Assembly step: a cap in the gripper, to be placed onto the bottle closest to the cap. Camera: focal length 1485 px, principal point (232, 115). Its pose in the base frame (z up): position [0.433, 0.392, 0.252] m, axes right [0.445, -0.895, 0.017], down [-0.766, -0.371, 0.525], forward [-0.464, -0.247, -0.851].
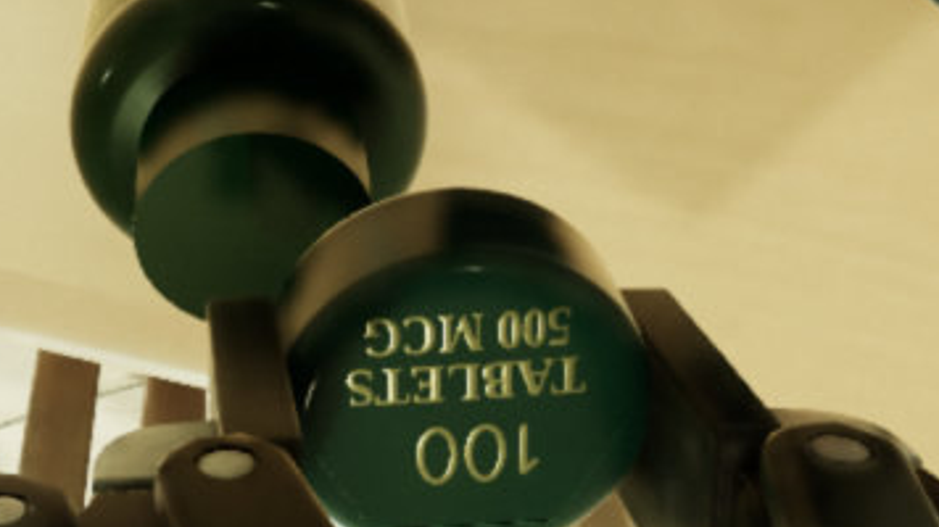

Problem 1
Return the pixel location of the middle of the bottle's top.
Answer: (255, 234)
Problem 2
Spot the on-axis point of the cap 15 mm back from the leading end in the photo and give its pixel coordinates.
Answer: (464, 421)
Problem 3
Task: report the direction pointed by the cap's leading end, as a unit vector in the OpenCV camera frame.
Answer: [-0.01, -0.44, 0.90]
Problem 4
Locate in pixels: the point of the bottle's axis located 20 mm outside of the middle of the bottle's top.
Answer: (260, 338)
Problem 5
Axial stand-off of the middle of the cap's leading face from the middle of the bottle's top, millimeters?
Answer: 24 mm
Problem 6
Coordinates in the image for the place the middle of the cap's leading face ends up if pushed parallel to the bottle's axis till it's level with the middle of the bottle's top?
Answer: (417, 214)
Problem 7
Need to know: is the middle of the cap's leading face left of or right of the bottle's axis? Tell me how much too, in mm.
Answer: Right, 21 mm
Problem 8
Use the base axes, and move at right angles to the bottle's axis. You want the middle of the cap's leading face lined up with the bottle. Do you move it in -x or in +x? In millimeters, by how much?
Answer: -x, 12 mm
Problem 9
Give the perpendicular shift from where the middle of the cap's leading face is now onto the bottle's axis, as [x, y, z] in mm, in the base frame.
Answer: [-11.7, 16.9, 0.0]
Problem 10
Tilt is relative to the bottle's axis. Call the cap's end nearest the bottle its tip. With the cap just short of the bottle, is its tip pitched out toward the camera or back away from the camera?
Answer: Back away from the camera
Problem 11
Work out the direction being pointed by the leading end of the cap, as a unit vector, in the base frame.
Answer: [-0.08, -0.04, -1.00]
